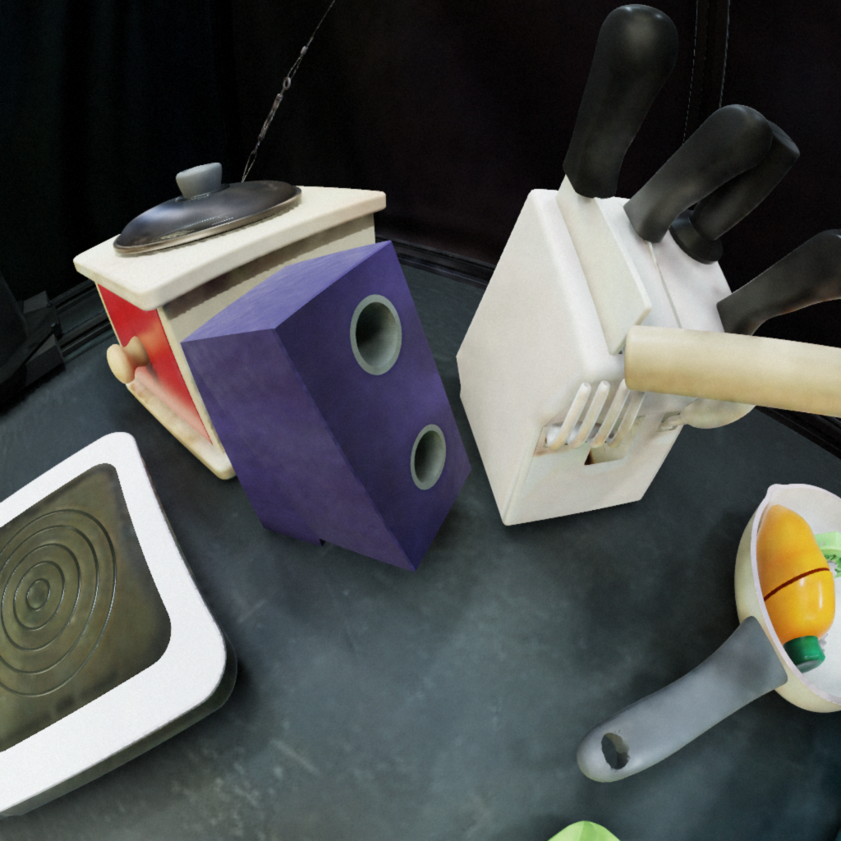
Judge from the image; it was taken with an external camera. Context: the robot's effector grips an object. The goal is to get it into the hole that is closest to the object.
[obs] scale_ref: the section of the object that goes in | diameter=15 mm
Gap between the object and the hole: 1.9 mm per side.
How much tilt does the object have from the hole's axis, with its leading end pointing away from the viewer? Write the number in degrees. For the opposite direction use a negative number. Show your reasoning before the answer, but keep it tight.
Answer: If it were straight, the object would be seen about 85° from end-on
It's seen about 84° from end-on
Its rear end leans 85 - 84 = 1° toward the viewer, so its leading end points away from the viewer
Answer: 1

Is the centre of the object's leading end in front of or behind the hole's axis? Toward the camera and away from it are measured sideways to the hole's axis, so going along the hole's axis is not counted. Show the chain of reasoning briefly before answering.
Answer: Leading end at (627, 357), hole at (377, 334)
Gap along the axis ≈ 66.2 mm
Pushed straight in, it lands at (390, 353)
Its miss has a component of 12.2 px away from the viewer
Scale that way ≈ 2.15 px/mm
Offset = 12.2 / 2.15 = 5.7 mm
Answer: Behind

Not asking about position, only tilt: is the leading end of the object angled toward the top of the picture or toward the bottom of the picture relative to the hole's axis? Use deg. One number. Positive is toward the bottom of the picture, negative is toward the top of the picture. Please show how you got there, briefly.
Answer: Leading end at (627, 357)
50 mm back along its center line: (832, 380)
If it were straight, that would be at (831, 373)
The difference has a component of 6.5 px toward the bottom of the picture
At about 4.64 px/mm, that's 6.5 / 4.64 = 1.4 mm
Its rear end leans asin(1.4 / 50) = 2° that way, so its leading end points toward the top of the picture
Answer: -2

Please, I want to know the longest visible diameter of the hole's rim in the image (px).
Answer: 65 px

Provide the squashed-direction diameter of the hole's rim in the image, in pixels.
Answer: 42 px

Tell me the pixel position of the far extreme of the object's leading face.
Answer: (630, 356)

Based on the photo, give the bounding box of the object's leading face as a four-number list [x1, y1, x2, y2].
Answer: [623, 325, 630, 389]

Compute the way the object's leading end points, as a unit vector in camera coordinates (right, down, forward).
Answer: [-0.82, -0.11, 0.56]

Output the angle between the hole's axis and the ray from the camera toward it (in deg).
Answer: 51°

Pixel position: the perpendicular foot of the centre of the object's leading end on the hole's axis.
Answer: (625, 331)

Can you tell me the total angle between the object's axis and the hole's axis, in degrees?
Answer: 2°
